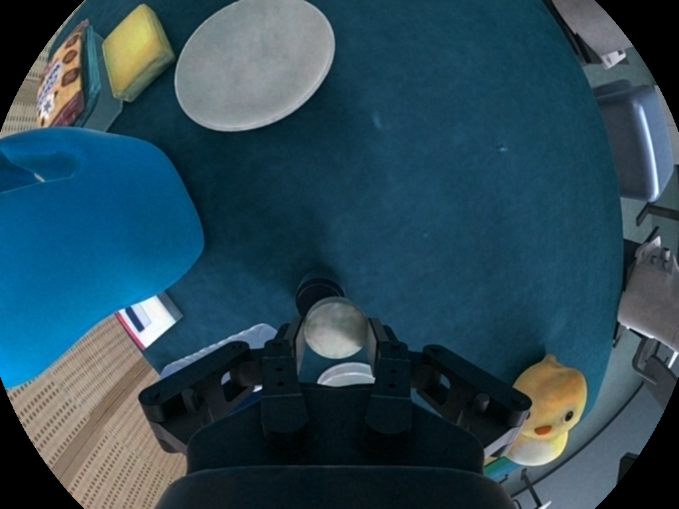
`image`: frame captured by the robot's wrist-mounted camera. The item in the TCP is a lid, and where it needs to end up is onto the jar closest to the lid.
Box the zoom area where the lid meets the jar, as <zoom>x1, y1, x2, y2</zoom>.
<zoom>270, 230, 400, 360</zoom>
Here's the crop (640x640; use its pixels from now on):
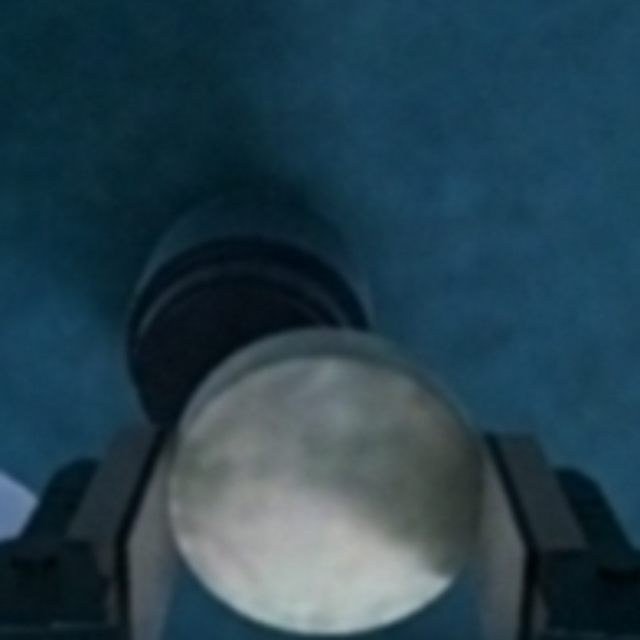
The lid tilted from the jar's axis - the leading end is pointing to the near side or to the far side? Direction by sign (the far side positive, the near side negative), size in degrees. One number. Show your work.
Leading end at (326, 467)
10 mm back along its center line: (325, 503)
If it were straight, that would be at (326, 509)
The difference has a component of 5.2 px to the near side
At about 6.68 px/mm, that's 5.2 / 6.68 = 0.8 mm
Its rear end leans asin(0.8 / 10) = 5° that way, so its leading end points to the far side
So: +5
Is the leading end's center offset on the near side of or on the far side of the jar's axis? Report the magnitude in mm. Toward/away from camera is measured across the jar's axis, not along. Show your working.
Leading end at (326, 467), jar at (244, 384)
Gap along the axis ≈ 27.1 mm
Pushed straight on, it lands at (326, 375)
Its miss has a component of 14.9 px to the near side
Scale that way ≈ 5.83 px/mm
Offset = 14.9 / 5.83 = 2.6 mm
So: 2.6 mm to the near side
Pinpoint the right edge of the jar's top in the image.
(357, 392)
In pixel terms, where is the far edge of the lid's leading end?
(315, 594)
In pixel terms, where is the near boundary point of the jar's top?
(250, 280)
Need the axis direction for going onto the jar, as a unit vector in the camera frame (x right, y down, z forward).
[-0.01, -0.26, 0.97]
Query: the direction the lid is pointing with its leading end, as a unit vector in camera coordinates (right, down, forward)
[-0.01, -0.18, 0.98]
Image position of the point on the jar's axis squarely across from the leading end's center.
(231, 477)
